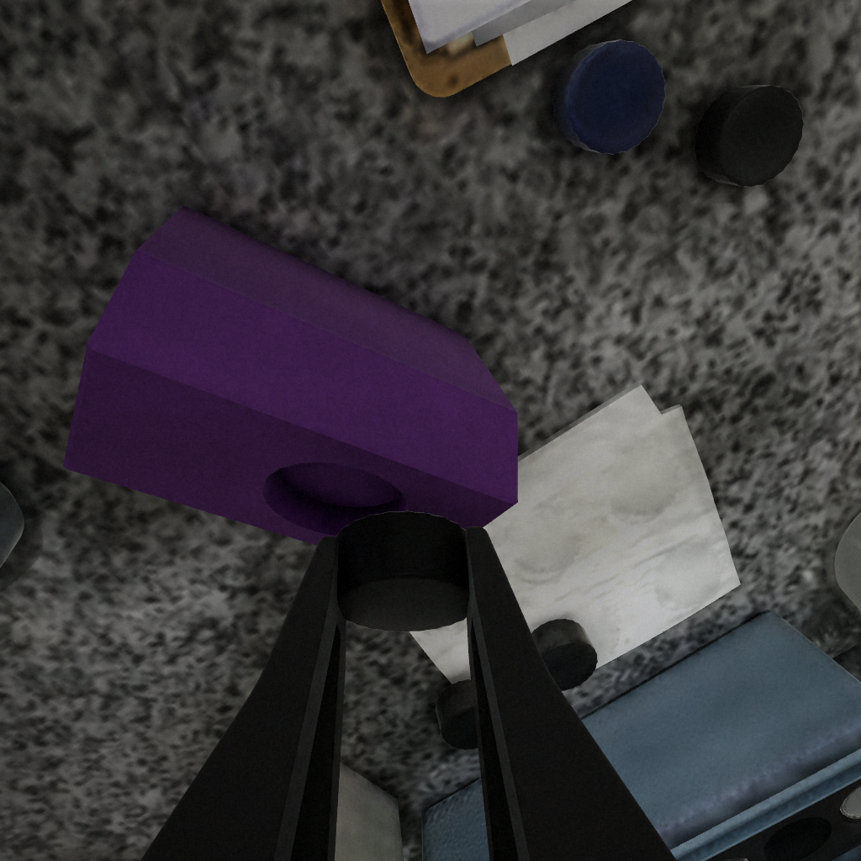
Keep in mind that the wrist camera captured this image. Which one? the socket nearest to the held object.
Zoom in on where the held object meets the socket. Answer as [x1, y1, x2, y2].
[190, 230, 690, 730]
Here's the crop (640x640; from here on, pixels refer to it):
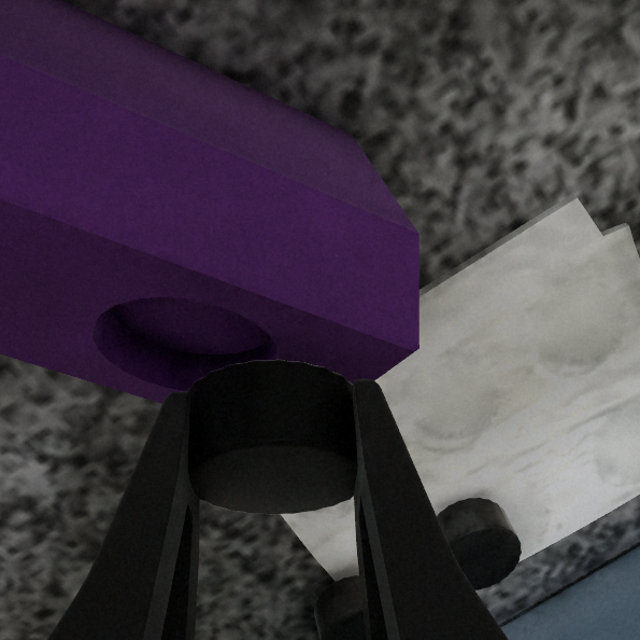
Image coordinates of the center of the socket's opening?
[186, 348]
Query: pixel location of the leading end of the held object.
[272, 401]
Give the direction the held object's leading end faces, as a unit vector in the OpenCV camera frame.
[-0.04, -0.80, 0.60]
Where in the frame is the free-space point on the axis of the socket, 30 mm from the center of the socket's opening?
[154, 524]
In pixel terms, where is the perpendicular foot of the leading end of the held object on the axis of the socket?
[173, 417]
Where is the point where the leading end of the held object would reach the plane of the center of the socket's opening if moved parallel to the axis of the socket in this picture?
[280, 330]
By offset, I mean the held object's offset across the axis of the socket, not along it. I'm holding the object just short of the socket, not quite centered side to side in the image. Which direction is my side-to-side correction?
Leftward.
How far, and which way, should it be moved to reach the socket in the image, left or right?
14.8 mm left
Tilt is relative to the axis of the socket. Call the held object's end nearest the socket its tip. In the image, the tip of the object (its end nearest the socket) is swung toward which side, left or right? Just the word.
left
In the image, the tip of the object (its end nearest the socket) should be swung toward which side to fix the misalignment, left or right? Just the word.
right
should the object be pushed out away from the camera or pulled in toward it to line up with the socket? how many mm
pushed out away from the camera, 10.1 mm
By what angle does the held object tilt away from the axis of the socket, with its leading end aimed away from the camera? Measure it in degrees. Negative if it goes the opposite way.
+1
